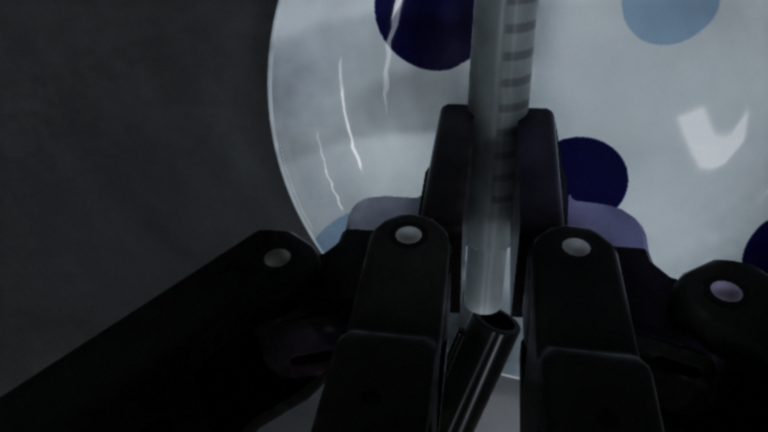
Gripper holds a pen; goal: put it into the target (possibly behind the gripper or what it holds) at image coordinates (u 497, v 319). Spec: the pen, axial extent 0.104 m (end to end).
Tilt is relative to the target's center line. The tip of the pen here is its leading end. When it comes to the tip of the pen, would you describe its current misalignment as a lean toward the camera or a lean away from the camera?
Away
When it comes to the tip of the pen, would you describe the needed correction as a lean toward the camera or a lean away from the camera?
Toward
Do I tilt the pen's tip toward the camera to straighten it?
Yes.
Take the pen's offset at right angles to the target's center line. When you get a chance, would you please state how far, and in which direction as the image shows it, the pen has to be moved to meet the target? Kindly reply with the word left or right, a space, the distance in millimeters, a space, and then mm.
right 4.5 mm
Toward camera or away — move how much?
6.8 mm away from the camera.
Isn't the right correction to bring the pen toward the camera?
No
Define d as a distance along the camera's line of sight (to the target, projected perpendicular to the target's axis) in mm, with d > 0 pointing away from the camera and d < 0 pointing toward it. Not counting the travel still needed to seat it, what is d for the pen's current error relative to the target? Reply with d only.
-6.8
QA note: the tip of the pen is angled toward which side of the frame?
Right
